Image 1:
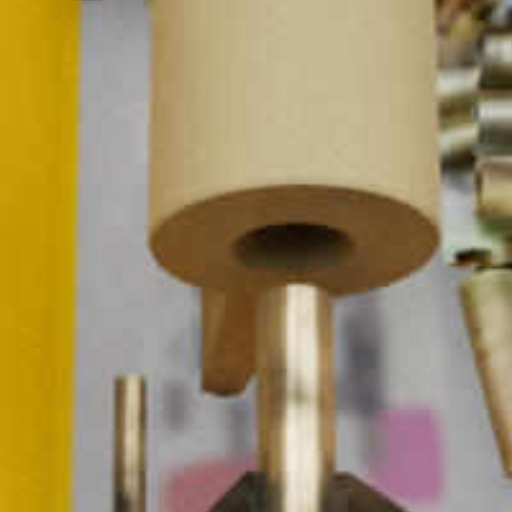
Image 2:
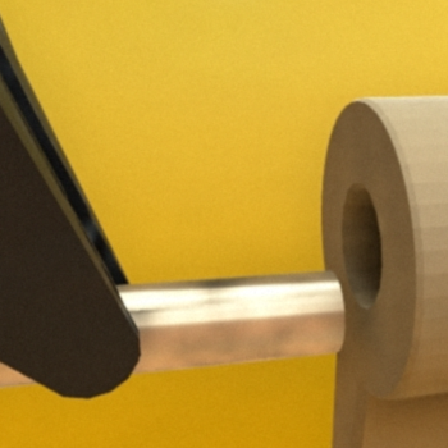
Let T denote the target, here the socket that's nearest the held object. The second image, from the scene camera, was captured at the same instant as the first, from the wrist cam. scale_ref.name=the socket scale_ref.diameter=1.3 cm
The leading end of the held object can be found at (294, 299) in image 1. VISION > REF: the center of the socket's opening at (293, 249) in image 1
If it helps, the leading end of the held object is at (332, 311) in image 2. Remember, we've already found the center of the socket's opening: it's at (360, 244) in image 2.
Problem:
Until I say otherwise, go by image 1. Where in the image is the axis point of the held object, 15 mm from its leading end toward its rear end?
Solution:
(296, 430)
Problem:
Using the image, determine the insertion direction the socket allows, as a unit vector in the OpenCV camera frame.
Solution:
[0.01, -0.98, 0.19]
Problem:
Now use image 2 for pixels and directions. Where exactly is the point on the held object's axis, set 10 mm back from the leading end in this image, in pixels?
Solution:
(238, 319)
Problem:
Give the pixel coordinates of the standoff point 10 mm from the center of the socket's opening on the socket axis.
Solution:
(266, 252)
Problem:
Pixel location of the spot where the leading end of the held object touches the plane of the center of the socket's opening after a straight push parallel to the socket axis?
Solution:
(359, 308)
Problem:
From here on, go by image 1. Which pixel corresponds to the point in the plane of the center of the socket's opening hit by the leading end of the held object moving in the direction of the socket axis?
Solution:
(293, 274)
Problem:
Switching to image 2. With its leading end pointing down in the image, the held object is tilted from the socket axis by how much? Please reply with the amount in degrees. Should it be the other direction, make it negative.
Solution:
1
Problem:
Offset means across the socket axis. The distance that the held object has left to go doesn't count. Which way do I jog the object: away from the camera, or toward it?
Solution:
toward
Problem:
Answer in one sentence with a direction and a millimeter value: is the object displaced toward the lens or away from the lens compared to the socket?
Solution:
It is displaced 2.4 mm away from the lens.
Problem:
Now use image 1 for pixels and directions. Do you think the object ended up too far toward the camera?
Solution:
No
